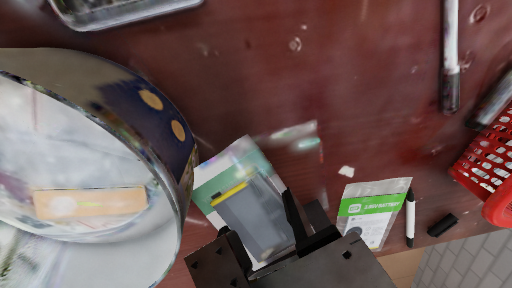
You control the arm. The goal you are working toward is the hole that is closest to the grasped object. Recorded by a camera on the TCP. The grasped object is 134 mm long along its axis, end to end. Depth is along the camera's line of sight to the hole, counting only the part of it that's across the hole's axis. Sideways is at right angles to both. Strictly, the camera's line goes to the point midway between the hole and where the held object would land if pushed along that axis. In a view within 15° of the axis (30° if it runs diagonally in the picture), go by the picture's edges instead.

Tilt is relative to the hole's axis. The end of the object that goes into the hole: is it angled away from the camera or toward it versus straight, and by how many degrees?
Toward the camera, 15°
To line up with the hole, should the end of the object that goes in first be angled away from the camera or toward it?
away
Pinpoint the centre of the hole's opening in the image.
[282, 264]
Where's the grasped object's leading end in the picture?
[286, 254]
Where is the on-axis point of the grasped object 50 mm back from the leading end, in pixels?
[260, 221]
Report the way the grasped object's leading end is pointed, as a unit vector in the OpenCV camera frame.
[0.57, 0.80, 0.19]
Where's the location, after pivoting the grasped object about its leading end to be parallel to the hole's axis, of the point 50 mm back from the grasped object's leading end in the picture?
[265, 228]
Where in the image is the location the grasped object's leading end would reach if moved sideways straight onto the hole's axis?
[280, 261]
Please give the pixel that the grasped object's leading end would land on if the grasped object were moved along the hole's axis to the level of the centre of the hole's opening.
[288, 257]
